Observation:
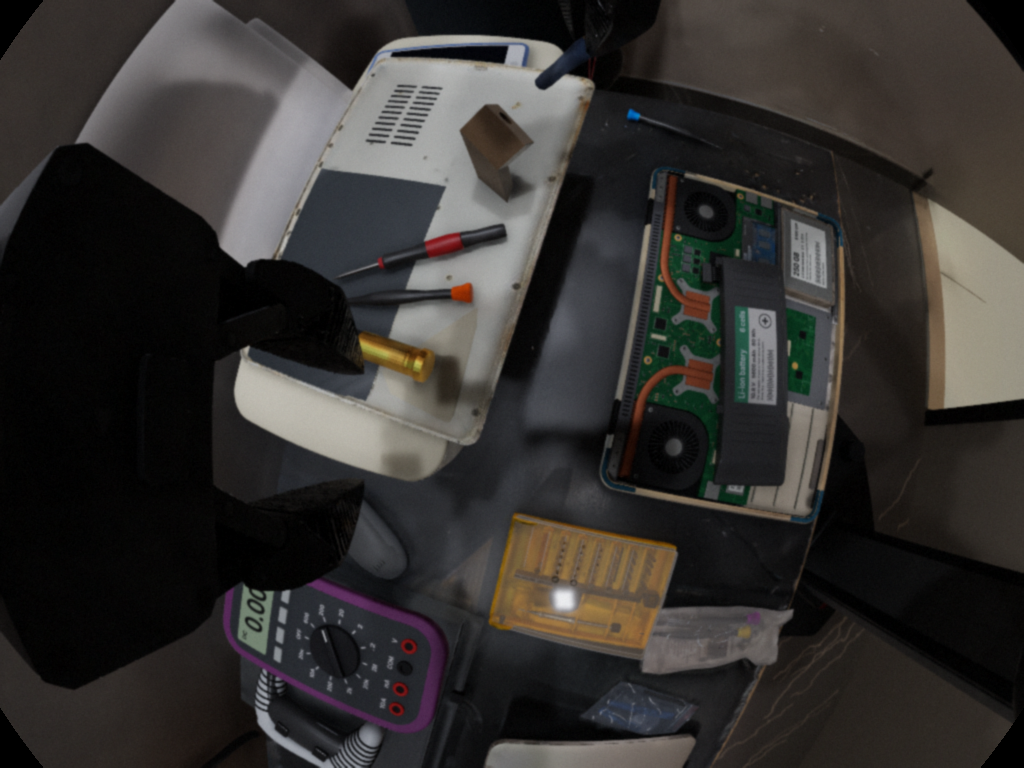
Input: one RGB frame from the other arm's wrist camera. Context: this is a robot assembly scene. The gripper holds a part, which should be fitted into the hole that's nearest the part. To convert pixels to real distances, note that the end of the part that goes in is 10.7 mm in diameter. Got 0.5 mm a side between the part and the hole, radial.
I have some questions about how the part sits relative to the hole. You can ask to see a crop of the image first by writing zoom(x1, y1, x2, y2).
zoom(480, 20, 590, 130)
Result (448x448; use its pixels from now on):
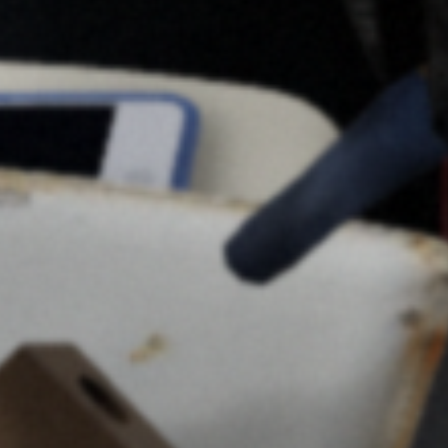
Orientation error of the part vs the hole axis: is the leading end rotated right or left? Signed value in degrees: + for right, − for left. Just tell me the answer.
0
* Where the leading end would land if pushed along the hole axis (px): (94, 398)
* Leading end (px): (234, 273)
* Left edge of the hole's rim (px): (78, 376)
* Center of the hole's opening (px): (104, 400)
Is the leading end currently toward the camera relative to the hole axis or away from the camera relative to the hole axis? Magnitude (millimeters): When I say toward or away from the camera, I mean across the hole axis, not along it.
Hard to tell from this view: probably between 13 mm toward and 1 mm toward. I'd look again from closer, or from another side.
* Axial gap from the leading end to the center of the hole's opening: 31 mm
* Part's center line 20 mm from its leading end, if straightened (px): (328, 193)
